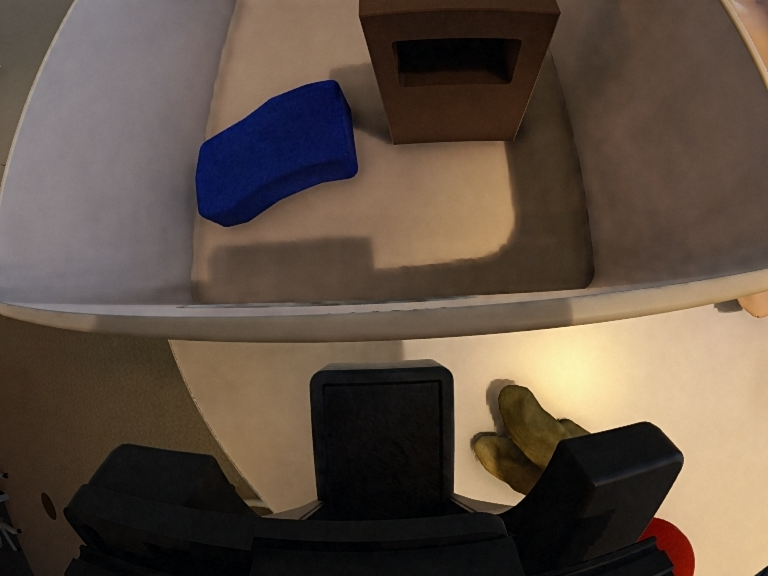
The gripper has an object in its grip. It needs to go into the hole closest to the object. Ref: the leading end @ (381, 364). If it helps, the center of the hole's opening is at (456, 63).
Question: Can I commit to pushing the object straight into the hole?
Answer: Not yet. Turn the object 9° counterclockwise, as seen from its rear end. Move the object 36.9 mm right and 2.7 mm to the near side. Then push it straight in.
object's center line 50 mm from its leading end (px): (386, 485)
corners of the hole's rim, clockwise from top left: (391, 41), (522, 38), (510, 84), (399, 87)
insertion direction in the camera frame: [-0.02, -0.99, 0.10]
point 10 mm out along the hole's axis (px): (459, 79)
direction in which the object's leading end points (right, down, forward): [-0.04, -0.99, 0.10]
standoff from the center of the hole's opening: 128.9 mm
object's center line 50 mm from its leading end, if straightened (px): (384, 485)
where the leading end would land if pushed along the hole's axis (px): (376, 71)
